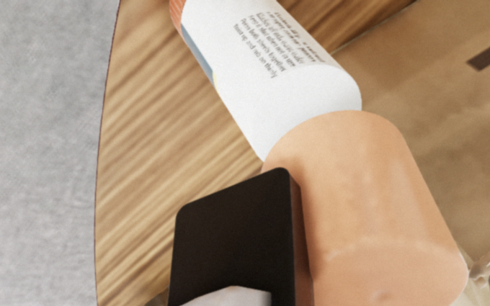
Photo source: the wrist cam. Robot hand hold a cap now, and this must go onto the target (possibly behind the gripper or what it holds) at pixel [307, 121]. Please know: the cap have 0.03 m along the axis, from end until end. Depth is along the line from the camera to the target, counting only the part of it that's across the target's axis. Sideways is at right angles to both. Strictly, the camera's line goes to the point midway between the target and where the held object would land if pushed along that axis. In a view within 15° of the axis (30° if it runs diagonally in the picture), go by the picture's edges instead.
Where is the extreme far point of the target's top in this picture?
(334, 156)
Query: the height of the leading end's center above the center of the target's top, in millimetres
26.9
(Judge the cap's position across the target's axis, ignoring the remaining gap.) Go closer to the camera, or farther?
Farther.
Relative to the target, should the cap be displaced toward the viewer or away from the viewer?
Away from the viewer
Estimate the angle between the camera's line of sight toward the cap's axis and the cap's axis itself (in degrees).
44
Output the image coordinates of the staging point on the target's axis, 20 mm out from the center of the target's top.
(346, 170)
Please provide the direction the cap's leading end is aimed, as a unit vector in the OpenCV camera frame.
[-0.17, -0.71, 0.68]
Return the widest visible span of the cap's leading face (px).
152
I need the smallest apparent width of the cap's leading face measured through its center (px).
109
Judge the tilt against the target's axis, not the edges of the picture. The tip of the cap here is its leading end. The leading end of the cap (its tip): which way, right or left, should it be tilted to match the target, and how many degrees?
Left, 11°
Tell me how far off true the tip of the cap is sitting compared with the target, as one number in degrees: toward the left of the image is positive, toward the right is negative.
-11°
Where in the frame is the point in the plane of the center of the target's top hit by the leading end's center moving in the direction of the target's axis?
(280, 102)
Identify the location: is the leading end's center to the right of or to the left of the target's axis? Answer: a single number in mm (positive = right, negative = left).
-2.0
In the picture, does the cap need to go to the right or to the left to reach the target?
It needs to go to the right.
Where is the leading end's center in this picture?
(333, 171)
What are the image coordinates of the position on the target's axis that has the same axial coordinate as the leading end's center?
(362, 190)
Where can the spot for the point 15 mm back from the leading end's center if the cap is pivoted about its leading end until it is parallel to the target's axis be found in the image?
(371, 220)
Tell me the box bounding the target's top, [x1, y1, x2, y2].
[249, 65, 362, 171]
